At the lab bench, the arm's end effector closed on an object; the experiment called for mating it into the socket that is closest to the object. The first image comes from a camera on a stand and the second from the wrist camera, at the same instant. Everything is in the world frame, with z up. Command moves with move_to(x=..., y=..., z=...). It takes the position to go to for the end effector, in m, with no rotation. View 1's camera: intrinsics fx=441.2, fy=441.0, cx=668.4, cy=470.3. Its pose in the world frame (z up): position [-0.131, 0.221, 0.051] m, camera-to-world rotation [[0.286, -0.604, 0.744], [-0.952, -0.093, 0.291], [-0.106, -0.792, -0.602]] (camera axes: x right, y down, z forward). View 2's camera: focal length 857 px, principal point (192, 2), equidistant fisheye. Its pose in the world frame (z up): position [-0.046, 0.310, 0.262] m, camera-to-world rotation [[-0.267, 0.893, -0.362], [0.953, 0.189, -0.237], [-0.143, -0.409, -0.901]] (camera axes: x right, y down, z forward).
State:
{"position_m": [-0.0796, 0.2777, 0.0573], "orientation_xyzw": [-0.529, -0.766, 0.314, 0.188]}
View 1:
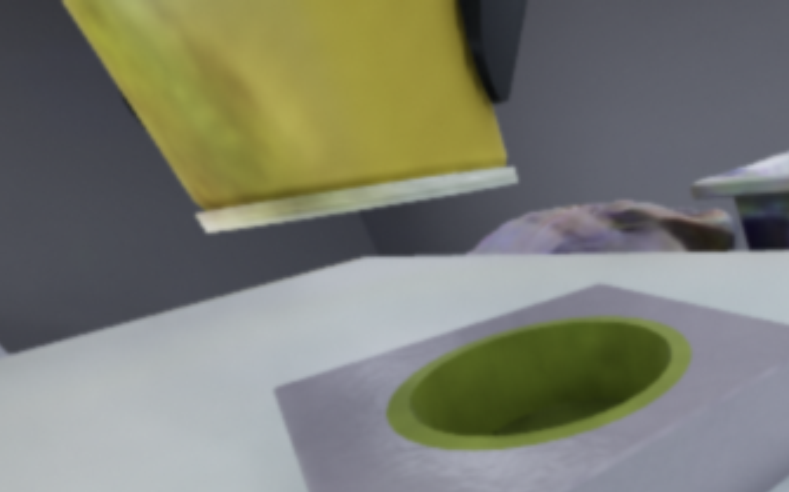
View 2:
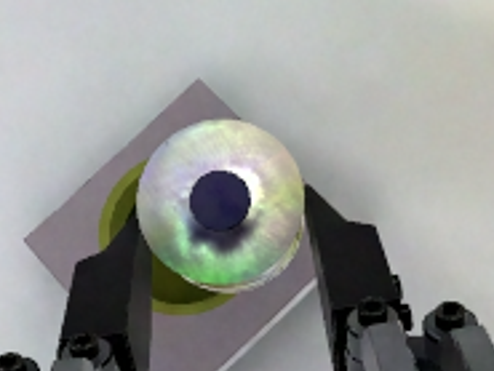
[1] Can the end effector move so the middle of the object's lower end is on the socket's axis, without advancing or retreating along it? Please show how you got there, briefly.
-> Now at [-0.0796, 0.2777, 0.0573]
Move by [0.0033, -0.0161, 0.0000]
x: -0.0796 + 0.0033 = -0.0763
y: 0.2777 - 0.0161 = 0.2616
z: 0.0573 + 0.0000 = 0.0573
Answer: move_to(x=-0.0763, y=0.2616, z=0.0573)
